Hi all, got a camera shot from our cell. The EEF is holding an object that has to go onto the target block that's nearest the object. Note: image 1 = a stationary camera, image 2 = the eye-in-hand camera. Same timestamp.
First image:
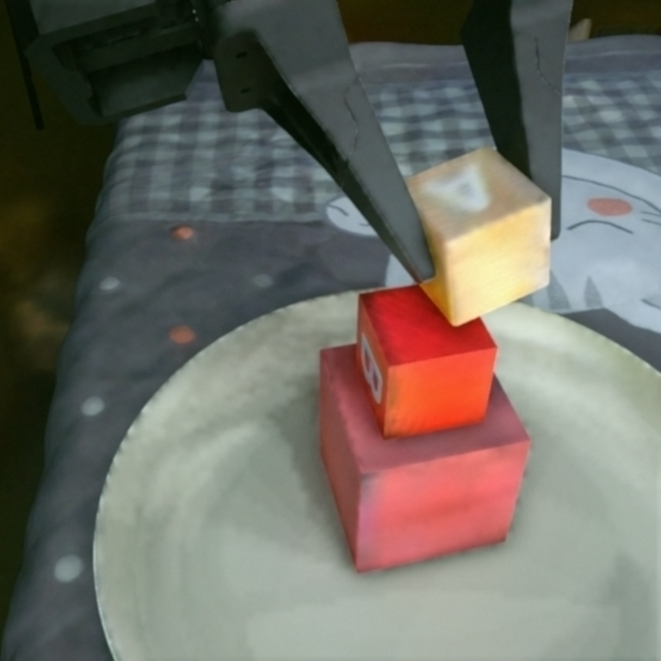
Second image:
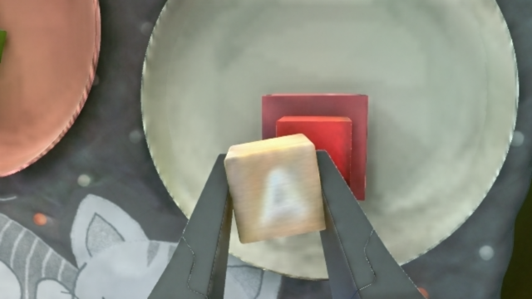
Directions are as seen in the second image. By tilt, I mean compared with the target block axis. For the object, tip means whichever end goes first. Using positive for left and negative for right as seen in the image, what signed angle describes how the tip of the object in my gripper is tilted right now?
10°

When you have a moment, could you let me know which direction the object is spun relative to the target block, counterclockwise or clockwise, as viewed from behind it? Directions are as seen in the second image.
Counterclockwise

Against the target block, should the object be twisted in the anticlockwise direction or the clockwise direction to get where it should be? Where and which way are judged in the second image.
clockwise

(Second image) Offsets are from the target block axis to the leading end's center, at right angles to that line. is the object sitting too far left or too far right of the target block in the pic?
too far left

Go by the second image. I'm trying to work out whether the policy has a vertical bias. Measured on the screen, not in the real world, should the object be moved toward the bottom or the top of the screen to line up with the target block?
Top

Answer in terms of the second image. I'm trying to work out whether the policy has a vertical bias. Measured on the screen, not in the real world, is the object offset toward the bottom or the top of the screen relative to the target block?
Bottom

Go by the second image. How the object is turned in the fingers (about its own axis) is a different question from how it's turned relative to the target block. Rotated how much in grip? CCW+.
+8°

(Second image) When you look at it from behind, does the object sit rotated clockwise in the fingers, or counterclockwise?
counterclockwise

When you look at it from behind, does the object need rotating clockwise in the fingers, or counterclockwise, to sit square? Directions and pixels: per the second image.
clockwise
